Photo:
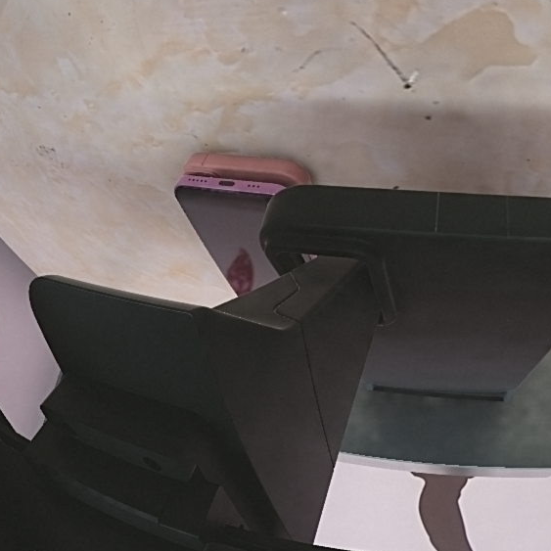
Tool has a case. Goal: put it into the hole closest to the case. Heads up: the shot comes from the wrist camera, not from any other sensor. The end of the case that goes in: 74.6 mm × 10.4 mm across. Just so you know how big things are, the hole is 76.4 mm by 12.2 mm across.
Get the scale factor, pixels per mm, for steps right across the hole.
2.0

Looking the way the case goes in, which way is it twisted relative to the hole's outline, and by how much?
Counterclockwise, 2°

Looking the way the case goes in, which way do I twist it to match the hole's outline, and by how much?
Clockwise, 2°

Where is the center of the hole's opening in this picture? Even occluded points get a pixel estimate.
(438, 386)

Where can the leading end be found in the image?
(438, 380)

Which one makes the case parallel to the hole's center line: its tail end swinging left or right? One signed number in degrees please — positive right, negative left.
1

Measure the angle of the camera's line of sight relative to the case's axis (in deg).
11

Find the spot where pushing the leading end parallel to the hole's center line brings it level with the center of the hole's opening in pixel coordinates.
(437, 386)

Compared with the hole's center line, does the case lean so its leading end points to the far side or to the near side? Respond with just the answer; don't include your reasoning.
far side

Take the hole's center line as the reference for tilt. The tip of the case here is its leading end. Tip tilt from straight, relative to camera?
5° away from the camera.
